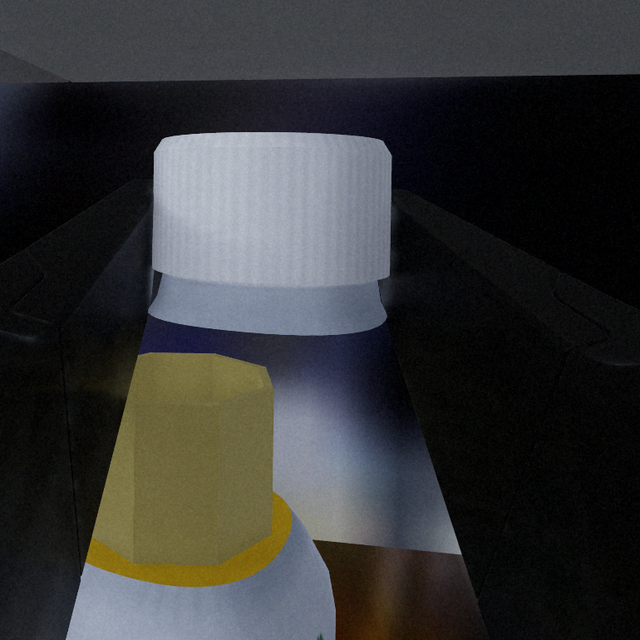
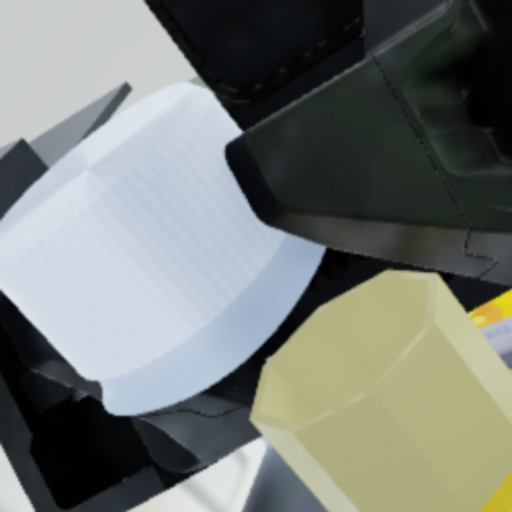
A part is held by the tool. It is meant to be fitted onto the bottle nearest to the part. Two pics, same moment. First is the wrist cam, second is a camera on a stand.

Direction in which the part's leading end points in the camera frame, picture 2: [0.59, 0.73, 0.34]
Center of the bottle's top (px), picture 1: x=181, y=375
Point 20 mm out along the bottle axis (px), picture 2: x=252, y=235
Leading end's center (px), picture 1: x=267, y=309
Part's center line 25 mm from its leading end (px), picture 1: x=270, y=151
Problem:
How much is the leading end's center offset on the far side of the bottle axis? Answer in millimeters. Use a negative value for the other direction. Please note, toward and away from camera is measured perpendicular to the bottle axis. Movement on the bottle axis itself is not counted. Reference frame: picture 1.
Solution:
-2.9
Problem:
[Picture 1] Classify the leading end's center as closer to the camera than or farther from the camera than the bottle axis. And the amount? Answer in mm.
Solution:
Closer, 2.9 mm
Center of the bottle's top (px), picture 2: x=342, y=347
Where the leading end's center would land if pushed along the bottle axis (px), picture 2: x=264, y=375
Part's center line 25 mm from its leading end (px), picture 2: x=95, y=176
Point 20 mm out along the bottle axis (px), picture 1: x=182, y=253
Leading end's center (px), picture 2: x=214, y=314
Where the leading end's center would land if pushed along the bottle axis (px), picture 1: x=266, y=383
